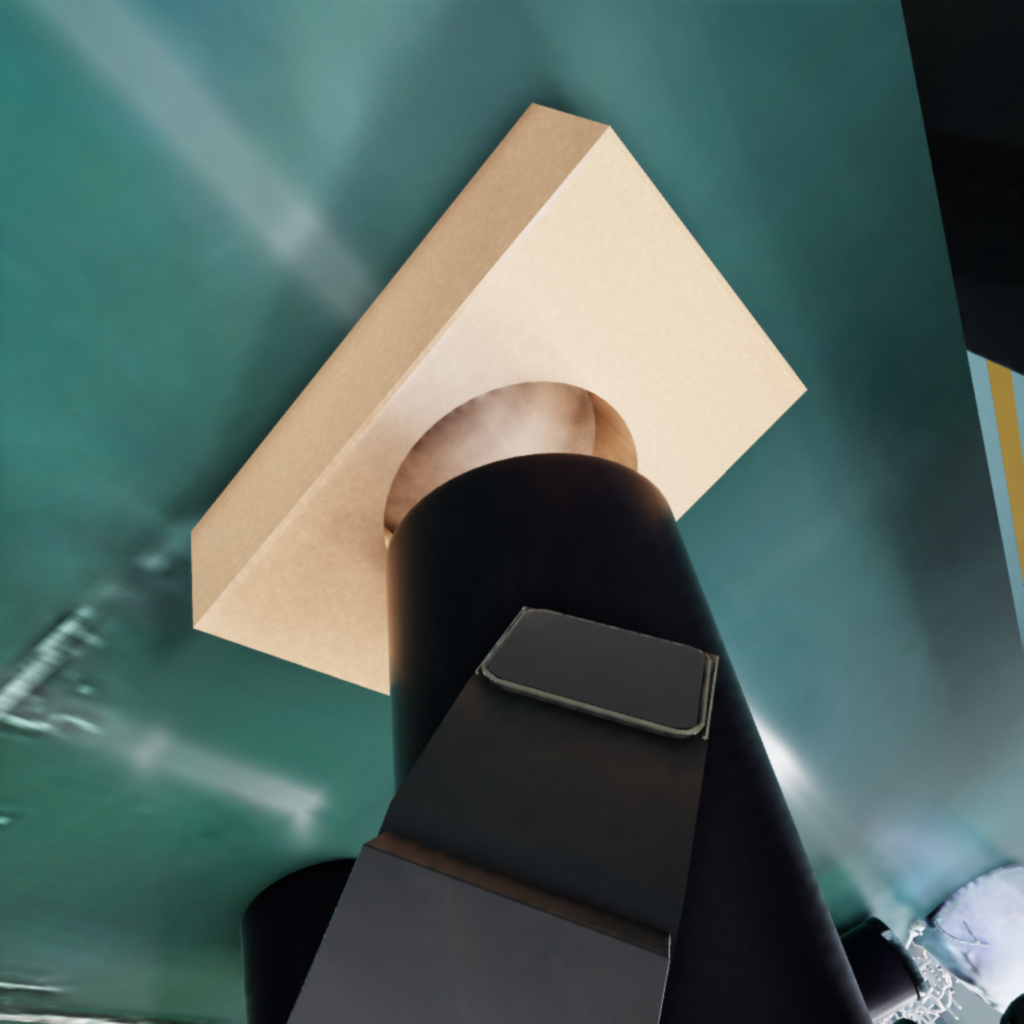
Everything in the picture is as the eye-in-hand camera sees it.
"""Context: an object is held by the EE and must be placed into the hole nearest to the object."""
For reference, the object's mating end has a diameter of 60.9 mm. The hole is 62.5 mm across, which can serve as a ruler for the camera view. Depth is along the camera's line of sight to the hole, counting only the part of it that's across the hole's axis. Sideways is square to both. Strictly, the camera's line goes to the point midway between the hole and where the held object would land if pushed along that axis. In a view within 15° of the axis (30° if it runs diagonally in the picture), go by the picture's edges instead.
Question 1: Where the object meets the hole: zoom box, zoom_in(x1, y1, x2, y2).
zoom_in(170, 160, 750, 740)
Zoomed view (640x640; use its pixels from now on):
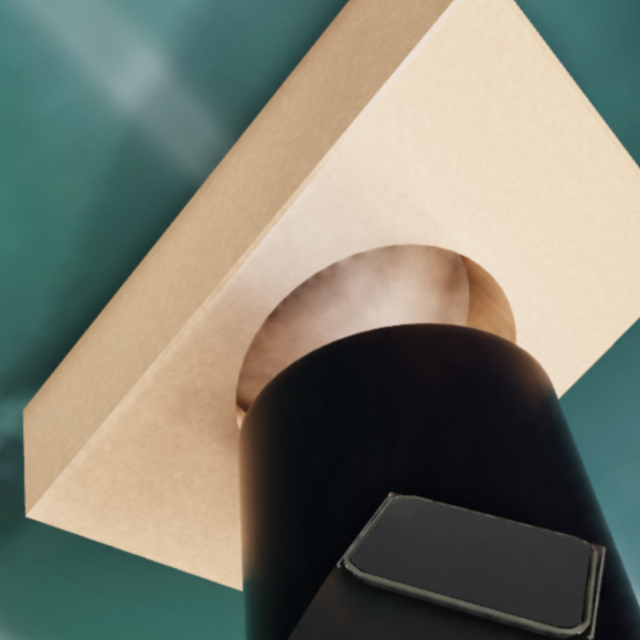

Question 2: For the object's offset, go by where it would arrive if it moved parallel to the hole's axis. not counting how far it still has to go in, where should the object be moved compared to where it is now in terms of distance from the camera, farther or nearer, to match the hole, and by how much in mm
farther, 1.6 mm

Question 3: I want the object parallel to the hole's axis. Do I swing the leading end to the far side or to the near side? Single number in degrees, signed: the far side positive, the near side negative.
6.7
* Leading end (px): (398, 436)
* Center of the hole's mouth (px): (383, 382)
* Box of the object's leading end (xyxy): [236, 320, 554, 521]
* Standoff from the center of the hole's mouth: 17.3 mm
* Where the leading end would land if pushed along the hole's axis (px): (367, 386)
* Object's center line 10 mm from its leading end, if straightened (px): (419, 468)
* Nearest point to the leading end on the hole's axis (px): (416, 431)
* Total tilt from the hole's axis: 17.7°
